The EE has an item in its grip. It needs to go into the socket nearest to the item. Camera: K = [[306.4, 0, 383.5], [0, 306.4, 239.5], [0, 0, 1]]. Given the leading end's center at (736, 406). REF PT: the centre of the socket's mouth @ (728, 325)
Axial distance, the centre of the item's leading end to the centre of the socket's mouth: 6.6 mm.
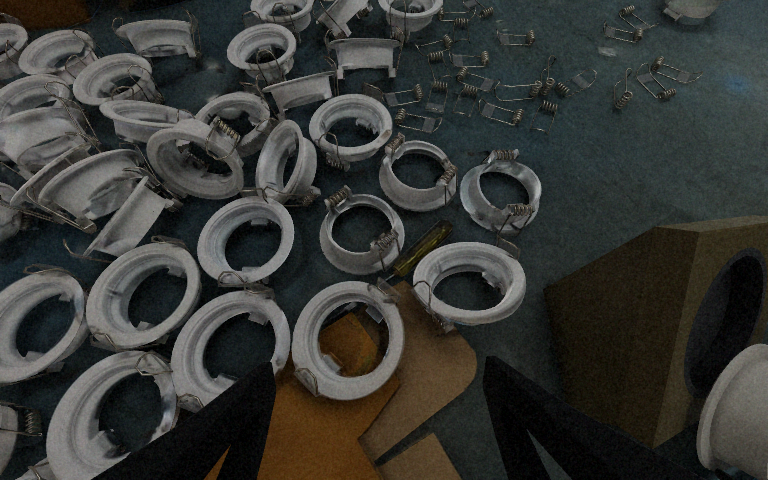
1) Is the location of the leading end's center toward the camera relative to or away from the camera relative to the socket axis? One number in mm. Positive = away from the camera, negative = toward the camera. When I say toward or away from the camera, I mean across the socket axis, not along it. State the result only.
22.0
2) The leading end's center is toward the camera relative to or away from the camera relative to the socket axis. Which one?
Away
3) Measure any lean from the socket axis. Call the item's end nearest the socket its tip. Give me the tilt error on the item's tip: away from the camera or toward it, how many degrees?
Away from the camera, 5°
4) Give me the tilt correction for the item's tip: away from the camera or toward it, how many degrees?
Toward the camera, 5°
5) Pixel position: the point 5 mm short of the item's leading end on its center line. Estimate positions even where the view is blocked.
(752, 414)
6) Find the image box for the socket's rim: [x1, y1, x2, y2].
[688, 256, 763, 390]
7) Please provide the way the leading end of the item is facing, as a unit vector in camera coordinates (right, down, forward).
[-0.34, -0.16, 0.93]
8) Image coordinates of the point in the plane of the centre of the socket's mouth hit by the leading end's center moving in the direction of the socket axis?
(716, 397)
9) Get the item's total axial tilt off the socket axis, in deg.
5
